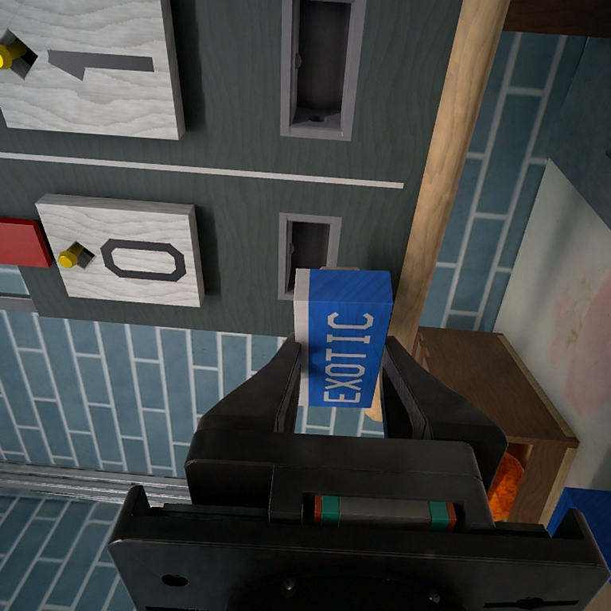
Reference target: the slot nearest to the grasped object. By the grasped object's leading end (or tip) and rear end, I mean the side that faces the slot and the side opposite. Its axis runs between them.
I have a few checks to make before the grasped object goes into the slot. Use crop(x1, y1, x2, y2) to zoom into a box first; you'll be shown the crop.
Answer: crop(210, 170, 470, 430)
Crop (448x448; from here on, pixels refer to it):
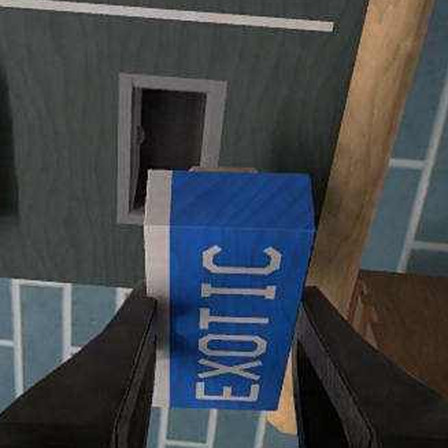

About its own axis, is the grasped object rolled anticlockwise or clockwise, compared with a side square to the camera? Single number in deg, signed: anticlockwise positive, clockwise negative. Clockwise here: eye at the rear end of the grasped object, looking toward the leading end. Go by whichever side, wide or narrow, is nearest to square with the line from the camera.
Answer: -3

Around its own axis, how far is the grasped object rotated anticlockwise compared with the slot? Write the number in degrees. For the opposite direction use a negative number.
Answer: 3

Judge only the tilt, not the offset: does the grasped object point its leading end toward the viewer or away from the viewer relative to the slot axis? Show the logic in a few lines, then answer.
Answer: If it were straight, the grasped object would be seen about 39° from end-on
It's seen about 48° from end-on
Its rear end leans 48 - 39 = 9° away from the viewer, so its leading end points toward the viewer
Answer: Toward

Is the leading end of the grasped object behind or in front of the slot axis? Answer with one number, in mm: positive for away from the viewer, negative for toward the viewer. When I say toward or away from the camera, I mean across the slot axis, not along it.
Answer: 4.7

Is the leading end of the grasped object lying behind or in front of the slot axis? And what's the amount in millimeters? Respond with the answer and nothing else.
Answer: Behind, 4.7 mm

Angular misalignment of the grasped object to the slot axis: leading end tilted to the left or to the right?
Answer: Left

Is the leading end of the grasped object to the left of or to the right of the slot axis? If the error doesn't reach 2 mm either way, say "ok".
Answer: Right
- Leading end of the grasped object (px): [220, 217]
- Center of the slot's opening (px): [167, 157]
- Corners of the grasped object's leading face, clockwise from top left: [190, 164], [257, 165], [245, 263], [188, 261]
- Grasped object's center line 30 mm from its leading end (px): [220, 311]
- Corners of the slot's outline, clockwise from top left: [133, 87], [210, 93], [198, 218], [130, 213]
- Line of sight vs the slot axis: 35 deg
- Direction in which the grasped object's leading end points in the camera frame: [0.04, -0.76, 0.65]
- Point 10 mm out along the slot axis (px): [165, 178]
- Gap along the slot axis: 19.3 mm
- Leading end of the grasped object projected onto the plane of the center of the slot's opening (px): [221, 174]
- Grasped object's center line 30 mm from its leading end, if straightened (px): [218, 297]
